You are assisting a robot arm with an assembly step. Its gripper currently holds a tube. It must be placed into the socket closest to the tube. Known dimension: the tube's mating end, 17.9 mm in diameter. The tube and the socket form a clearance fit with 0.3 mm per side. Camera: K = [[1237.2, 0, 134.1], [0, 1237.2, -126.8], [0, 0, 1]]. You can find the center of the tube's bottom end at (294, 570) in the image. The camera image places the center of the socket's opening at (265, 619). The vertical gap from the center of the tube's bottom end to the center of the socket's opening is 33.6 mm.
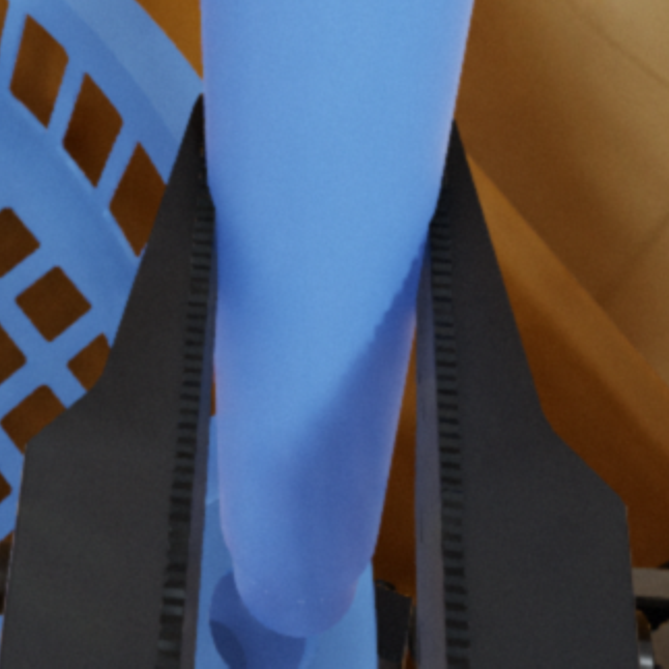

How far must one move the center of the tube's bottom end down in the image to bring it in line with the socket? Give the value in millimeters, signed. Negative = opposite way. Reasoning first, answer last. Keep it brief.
Leading end at (294, 570), socket at (265, 619)
Gap along the axis ≈ 33.6 mm
Pushed straight in, it lands at (257, 603)
Its miss has a component of 15.2 px up in the image
Scale that way ≈ 6.93 px/mm
Offset = 15.2 / 6.93 = 2.2 mm
Answer: 2.2
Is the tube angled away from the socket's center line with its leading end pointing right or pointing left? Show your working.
Leading end at (294, 570)
50 mm back along its center line: (305, 415)
If it were straight, that would be at (376, 497)
The difference has a component of 61.0 px left
At about 8.45 px/mm, that's 61.0 / 8.45 = 7.2 mm
Its rear end leans asin(7.2 / 50) = 8° that way, so its leading end points right
Answer: Right
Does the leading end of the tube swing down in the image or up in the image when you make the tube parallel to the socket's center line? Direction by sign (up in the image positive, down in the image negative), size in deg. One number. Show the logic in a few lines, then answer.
Leading end at (294, 570)
50 mm back along its center line: (305, 415)
If it were straight, that would be at (376, 497)
The difference has a component of 83.6 px up in the image
At about 9.29 px/mm, that's 83.6 / 9.29 = 9.0 mm
Its rear end leans asin(9.0 / 50) = 10° that way, so its leading end points down in the image
Answer: 10
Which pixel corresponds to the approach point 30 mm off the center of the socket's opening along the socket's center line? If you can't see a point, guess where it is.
(299, 591)
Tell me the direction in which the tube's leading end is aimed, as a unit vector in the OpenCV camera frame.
[0.06, 0.74, 0.67]
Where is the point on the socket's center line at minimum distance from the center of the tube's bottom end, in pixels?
(304, 587)
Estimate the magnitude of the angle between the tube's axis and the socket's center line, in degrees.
13
